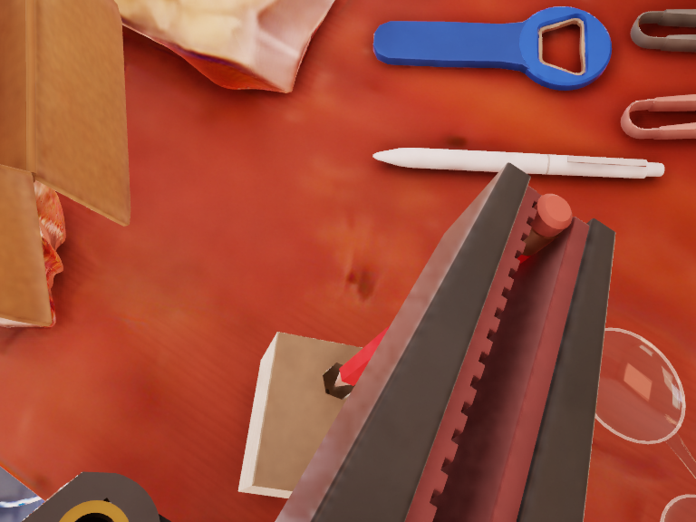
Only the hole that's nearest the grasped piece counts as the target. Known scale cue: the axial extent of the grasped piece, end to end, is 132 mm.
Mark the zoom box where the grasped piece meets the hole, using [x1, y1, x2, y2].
[280, 330, 380, 430]
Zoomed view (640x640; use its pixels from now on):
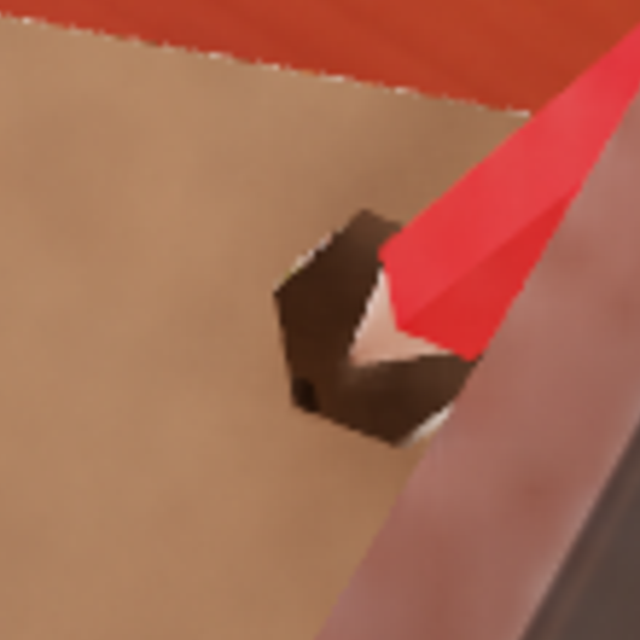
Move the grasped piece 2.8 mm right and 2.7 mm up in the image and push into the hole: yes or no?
No. Tilt the grasped piece's rear end 2.6 degrees left, pivoting on its leading end. Then make that move, and slide it straight in.
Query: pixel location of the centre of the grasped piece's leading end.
(353, 359)
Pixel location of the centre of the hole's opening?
(383, 328)
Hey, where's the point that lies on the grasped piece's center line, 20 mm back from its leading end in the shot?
(466, 270)
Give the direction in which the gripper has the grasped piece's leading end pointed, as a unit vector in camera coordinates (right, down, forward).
[-0.29, 0.39, 0.87]
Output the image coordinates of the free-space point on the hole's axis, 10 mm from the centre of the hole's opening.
(429, 291)
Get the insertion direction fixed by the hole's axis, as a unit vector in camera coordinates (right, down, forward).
[-0.25, 0.36, 0.90]
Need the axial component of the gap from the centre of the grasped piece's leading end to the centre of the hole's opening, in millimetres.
4.6
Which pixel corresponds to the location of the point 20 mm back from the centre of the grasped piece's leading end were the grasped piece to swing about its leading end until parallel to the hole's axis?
(448, 282)
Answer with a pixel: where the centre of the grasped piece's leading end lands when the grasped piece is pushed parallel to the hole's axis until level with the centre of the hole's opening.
(333, 376)
